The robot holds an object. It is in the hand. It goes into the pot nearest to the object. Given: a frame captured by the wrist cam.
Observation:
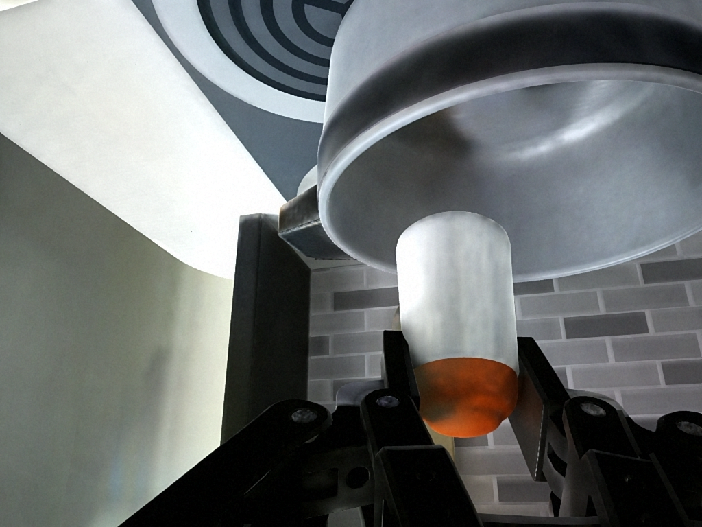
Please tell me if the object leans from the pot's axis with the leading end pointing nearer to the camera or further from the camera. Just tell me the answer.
Further

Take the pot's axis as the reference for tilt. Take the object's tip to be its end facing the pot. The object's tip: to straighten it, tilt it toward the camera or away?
Toward, by 12°.

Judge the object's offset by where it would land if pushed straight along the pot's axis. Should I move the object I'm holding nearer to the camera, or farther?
I should move it nearer.

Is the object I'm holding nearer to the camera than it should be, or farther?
It's farther than it should be.
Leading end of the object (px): (451, 241)
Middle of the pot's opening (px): (524, 213)
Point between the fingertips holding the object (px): (453, 364)
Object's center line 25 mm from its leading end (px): (456, 311)
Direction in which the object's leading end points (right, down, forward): [0.04, -0.83, 0.56]
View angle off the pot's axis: 64 degrees
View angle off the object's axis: 54 degrees
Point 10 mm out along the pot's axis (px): (528, 244)
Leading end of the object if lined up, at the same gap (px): (526, 228)
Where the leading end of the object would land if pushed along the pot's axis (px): (450, 228)
